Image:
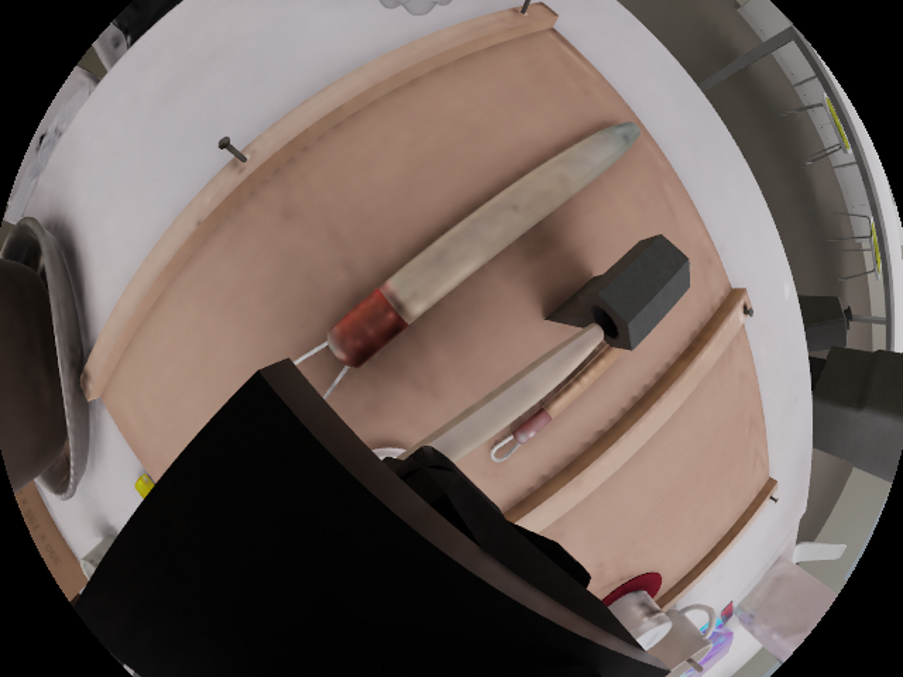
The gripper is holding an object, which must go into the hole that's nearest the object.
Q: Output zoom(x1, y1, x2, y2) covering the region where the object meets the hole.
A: zoom(480, 240, 640, 400)
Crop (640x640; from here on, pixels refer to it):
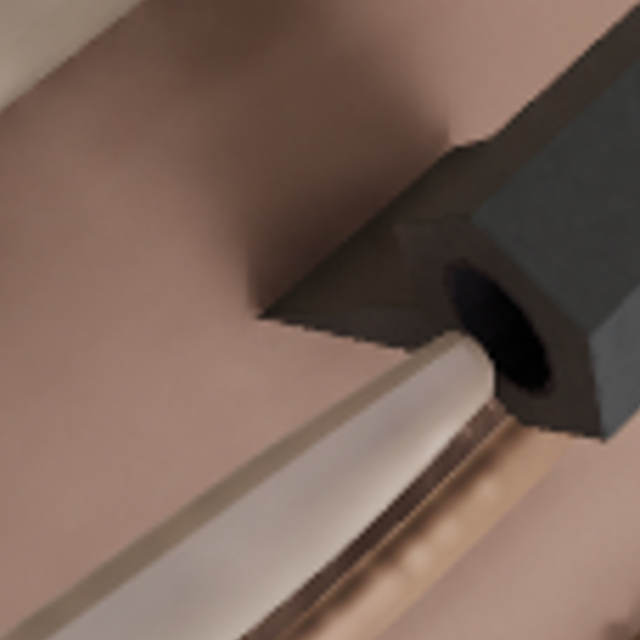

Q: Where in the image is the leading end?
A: (479, 355)

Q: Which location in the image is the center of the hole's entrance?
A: (499, 331)

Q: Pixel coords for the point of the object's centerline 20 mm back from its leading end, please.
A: (317, 489)

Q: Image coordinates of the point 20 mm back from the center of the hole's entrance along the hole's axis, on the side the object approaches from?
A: (349, 469)

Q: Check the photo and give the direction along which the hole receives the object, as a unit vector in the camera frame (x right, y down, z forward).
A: [0.78, -0.63, 0.02]

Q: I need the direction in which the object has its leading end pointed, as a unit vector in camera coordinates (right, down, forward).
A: [0.79, -0.61, -0.09]

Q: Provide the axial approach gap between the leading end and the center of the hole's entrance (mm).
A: 3.0

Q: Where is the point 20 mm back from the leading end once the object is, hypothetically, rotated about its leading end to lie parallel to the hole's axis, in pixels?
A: (327, 494)

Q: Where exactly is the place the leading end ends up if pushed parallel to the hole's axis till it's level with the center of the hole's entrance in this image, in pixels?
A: (500, 335)

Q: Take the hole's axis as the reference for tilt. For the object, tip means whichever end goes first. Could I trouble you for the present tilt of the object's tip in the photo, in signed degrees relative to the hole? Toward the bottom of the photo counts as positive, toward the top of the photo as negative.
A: +3°

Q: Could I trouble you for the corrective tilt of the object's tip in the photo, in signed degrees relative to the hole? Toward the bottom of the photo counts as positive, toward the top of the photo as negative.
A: -3°

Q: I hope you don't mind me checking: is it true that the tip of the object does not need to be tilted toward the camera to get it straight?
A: Yes

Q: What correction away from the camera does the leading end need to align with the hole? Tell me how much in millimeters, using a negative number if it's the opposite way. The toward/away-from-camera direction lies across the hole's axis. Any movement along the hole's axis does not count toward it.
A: -0.5

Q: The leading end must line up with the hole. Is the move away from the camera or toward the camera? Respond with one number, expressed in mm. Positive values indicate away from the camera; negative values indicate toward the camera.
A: -0.5
